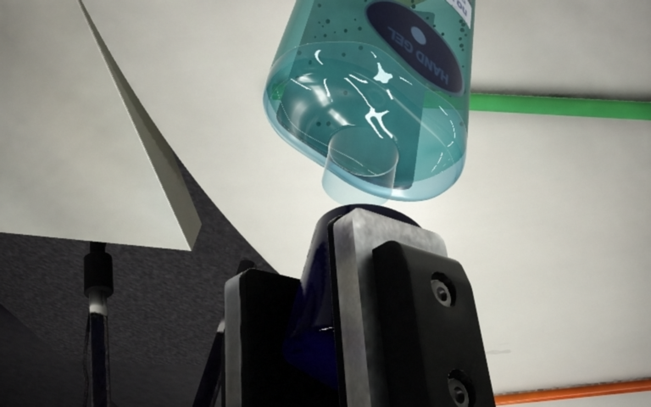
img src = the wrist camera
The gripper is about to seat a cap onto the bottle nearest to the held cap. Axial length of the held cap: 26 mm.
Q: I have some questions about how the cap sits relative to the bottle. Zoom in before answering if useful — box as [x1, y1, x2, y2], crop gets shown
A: [270, 70, 520, 320]
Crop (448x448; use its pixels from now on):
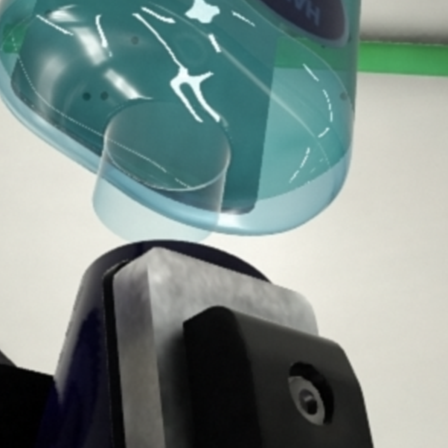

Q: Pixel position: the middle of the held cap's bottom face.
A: [182, 306]

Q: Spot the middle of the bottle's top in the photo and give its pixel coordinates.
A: [169, 146]

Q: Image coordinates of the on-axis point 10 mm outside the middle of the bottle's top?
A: [157, 207]

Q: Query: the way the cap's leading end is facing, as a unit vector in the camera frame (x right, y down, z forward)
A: [0.19, -0.75, 0.63]

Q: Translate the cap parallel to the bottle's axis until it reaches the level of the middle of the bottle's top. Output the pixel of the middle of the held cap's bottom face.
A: [211, 140]

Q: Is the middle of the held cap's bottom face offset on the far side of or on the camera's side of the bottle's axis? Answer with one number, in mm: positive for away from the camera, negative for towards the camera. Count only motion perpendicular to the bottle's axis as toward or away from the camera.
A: -2

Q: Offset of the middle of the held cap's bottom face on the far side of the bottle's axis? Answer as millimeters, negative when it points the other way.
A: -2
